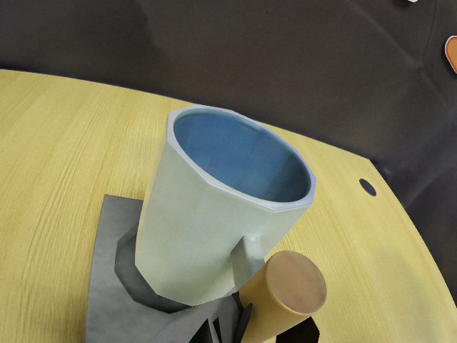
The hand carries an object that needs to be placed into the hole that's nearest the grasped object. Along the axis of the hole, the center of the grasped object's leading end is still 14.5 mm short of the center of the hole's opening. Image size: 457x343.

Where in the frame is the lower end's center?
[186, 256]
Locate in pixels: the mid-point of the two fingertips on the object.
[265, 289]
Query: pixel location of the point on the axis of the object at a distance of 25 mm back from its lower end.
[196, 238]
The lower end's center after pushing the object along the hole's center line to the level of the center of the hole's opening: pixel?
[182, 264]
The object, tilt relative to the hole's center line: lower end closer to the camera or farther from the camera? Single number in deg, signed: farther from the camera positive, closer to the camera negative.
-4
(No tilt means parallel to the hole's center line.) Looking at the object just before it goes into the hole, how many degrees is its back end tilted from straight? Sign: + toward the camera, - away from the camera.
-4°
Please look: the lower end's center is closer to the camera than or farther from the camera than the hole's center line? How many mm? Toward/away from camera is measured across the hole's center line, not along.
4.2 mm farther
